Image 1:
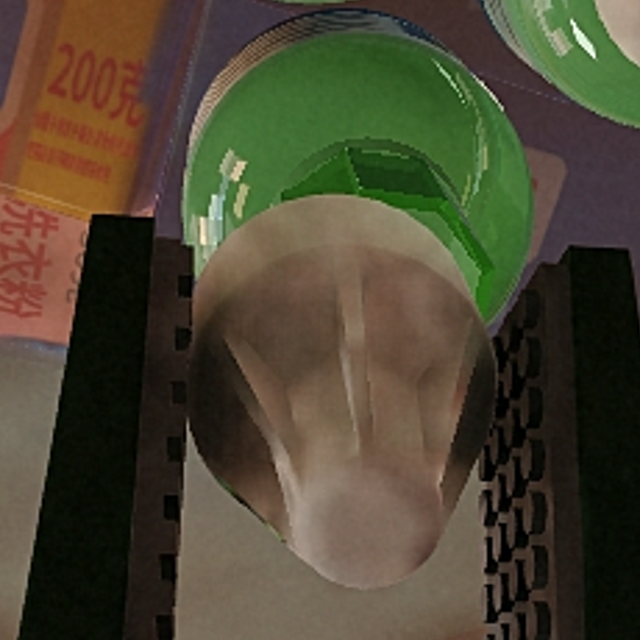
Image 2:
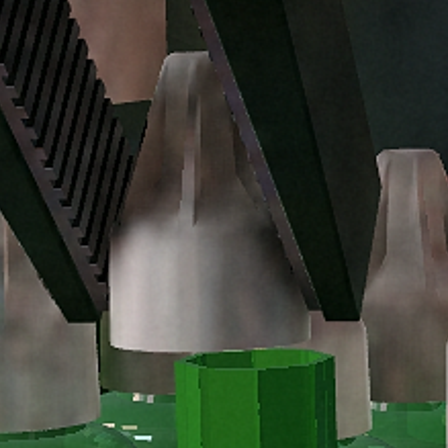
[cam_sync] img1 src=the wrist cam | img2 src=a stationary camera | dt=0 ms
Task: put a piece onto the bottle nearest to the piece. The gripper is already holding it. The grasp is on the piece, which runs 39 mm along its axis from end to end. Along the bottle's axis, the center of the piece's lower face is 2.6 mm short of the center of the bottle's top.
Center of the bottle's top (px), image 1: (384, 295)
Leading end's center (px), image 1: (330, 334)
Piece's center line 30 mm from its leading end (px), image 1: (357, 470)
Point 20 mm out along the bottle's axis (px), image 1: (411, 376)
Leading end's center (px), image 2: (210, 342)
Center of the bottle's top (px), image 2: (254, 358)
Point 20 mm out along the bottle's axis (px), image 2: (249, 211)
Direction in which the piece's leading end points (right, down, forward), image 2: [0.03, 1.00, 0.08]
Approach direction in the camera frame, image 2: [0.03, 0.99, 0.10]
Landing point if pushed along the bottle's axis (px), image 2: (211, 361)
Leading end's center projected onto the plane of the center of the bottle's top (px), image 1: (328, 324)
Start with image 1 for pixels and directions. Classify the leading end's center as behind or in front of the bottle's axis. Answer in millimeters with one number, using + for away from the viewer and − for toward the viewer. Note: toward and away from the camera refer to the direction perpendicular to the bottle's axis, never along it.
+1.4
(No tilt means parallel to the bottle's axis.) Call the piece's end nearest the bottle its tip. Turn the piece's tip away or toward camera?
toward
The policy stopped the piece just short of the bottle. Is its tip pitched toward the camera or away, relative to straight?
Its tip is pitched away from the camera.
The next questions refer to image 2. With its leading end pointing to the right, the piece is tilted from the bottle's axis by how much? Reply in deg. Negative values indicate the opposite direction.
-0.1
